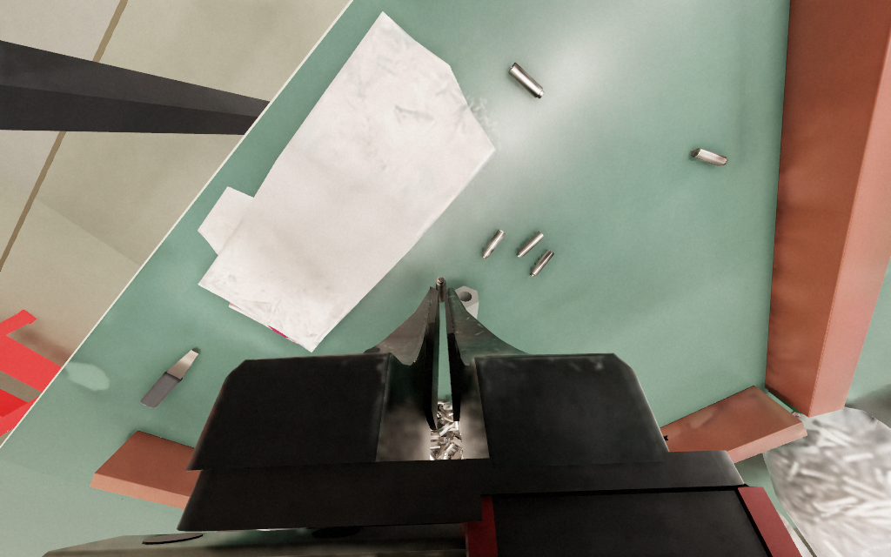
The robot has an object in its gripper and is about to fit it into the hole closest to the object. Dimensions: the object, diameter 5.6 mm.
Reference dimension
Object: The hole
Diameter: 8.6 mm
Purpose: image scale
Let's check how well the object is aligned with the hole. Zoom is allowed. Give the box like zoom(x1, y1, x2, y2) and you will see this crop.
zoom(390, 250, 490, 350)
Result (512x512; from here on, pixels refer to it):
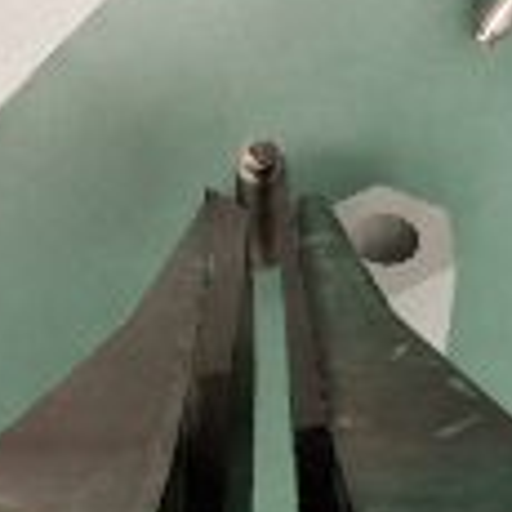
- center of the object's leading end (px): x=263, y=249
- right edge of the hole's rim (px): x=420, y=240
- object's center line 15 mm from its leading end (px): x=260, y=181
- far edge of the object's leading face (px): x=264, y=227
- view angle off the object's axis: 28°
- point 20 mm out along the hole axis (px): x=395, y=120

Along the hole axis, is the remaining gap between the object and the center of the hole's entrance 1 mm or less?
no
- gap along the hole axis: 11 mm
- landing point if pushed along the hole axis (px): x=263, y=309
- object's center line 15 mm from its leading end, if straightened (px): x=262, y=154

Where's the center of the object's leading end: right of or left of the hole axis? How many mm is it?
left, 14 mm

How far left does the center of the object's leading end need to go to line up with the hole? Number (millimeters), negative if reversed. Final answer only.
-14

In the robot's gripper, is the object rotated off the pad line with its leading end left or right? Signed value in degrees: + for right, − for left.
0

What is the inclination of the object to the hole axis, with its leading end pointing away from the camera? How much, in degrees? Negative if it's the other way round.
14

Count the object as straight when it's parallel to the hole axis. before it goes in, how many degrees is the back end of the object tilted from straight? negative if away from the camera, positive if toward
+14°

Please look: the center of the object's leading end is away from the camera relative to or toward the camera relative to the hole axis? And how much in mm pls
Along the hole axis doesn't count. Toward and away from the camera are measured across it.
toward, 12 mm
